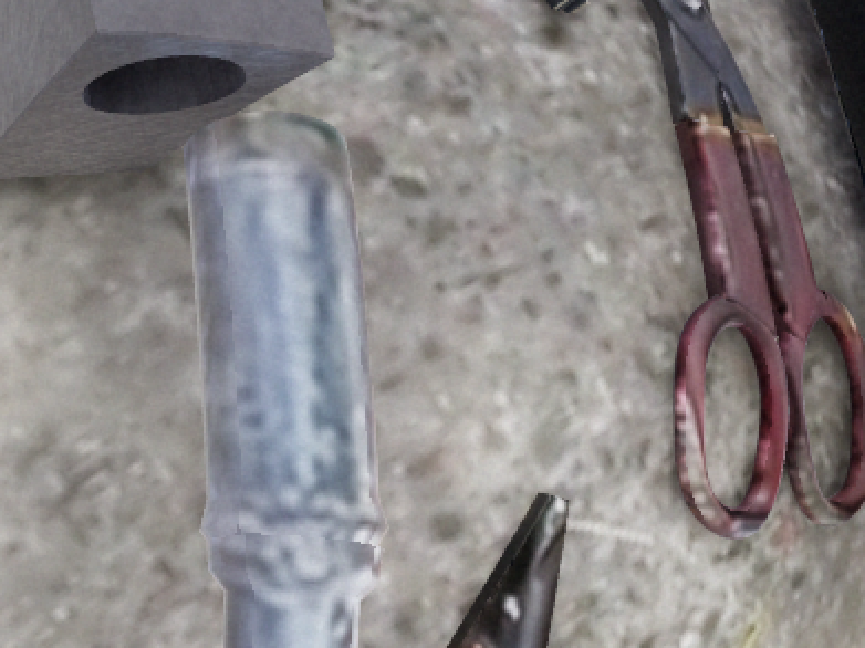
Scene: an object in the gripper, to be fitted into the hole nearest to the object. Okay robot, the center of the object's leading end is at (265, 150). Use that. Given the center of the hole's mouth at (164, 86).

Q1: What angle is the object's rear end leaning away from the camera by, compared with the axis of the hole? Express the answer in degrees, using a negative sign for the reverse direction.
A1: -13

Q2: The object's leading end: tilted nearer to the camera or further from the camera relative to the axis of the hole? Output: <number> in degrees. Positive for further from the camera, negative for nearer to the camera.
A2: 13

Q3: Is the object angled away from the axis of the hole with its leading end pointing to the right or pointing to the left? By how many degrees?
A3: right, 4°

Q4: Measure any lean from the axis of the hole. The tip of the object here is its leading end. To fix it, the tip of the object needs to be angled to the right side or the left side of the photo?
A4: It needs to be angled to the left side.

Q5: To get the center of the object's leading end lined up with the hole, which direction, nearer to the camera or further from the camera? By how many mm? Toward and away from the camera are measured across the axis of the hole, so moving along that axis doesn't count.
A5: further, 0.4 mm

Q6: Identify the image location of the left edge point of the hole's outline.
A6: (82, 101)

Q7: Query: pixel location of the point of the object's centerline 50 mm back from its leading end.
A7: (290, 402)

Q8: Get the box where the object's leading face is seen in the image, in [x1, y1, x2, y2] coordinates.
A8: [183, 111, 347, 185]

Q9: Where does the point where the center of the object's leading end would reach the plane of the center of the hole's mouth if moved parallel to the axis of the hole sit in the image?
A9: (249, 74)
